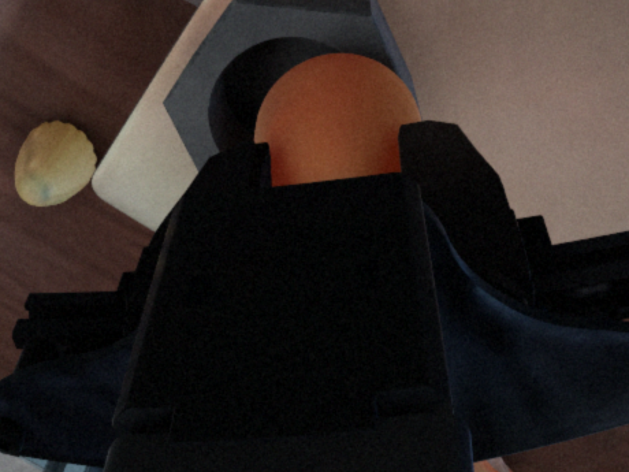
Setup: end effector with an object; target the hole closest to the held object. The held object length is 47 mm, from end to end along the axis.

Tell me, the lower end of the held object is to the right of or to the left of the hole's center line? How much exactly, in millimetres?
10.7 mm right
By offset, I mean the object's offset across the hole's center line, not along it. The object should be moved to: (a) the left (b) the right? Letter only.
a
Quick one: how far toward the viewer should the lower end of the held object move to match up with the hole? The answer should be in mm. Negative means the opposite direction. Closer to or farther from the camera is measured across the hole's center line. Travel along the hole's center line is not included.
1.3
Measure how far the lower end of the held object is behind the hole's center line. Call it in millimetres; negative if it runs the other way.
1.3
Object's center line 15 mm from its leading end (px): (340, 157)
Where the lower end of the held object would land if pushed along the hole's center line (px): (340, 129)
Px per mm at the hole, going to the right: 4.5
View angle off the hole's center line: 20°
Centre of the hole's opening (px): (292, 119)
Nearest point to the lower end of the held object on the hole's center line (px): (292, 121)
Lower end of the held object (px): (340, 131)
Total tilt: 0°
